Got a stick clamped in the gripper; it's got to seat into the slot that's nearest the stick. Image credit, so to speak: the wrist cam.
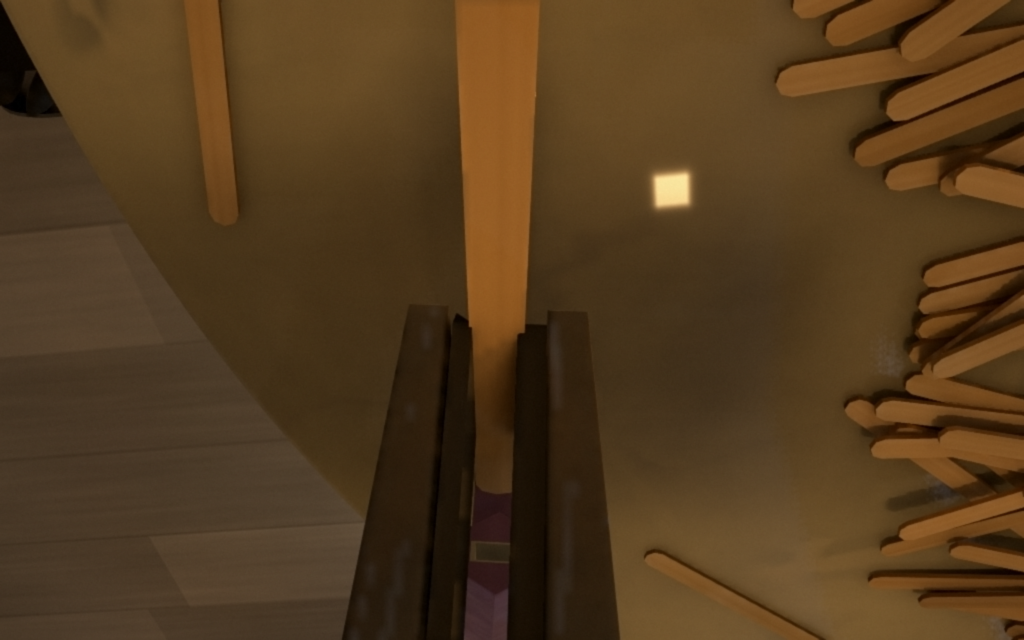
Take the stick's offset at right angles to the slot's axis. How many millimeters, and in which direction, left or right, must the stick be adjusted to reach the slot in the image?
0.7 mm, right
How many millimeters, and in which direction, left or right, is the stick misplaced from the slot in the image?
0.7 mm, left
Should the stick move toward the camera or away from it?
toward
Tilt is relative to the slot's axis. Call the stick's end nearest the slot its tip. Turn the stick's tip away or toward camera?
away
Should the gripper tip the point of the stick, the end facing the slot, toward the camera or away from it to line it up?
Away from it
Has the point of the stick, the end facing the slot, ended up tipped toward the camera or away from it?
Toward the camera
